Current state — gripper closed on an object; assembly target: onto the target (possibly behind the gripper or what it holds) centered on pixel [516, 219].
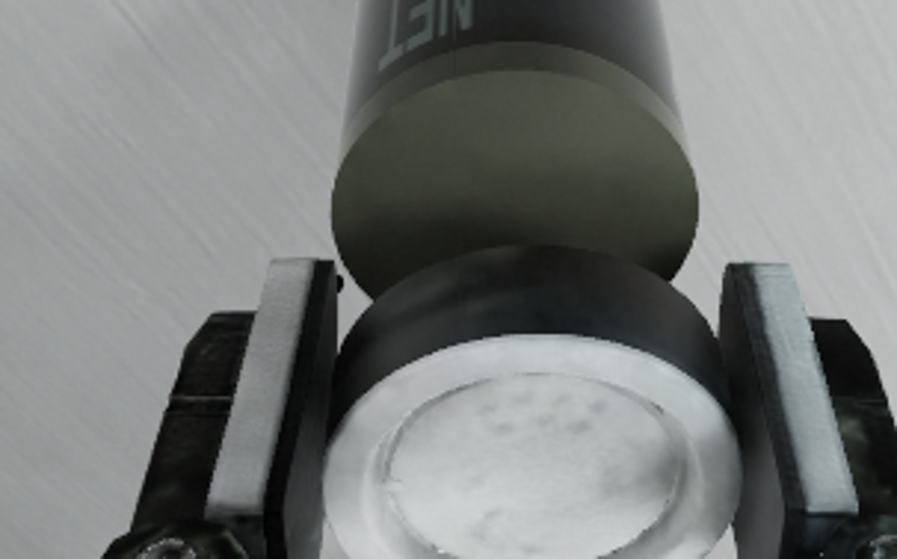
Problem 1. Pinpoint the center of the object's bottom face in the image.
(530, 393)
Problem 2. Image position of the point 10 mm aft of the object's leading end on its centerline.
(532, 470)
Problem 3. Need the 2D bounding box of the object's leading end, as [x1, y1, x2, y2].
[331, 245, 724, 522]
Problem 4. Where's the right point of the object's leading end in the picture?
(725, 386)
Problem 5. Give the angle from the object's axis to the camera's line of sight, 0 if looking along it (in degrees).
47 degrees
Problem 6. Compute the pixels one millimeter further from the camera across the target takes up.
6.9
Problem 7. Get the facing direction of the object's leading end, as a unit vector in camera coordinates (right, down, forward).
[-0.06, -0.54, 0.84]
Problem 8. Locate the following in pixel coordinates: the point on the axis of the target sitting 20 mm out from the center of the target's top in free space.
(518, 354)
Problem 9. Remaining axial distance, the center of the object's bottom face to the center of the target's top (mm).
17 mm
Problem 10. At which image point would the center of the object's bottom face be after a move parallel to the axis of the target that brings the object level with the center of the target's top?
(527, 276)
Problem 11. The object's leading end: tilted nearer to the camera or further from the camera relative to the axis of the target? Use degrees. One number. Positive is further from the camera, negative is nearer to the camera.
1
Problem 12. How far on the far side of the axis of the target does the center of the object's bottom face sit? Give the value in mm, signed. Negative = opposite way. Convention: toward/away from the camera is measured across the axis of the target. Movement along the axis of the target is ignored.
8
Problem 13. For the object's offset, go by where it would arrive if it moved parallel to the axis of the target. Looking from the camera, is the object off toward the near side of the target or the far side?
Far side
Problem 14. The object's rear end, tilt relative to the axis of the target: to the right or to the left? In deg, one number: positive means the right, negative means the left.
0
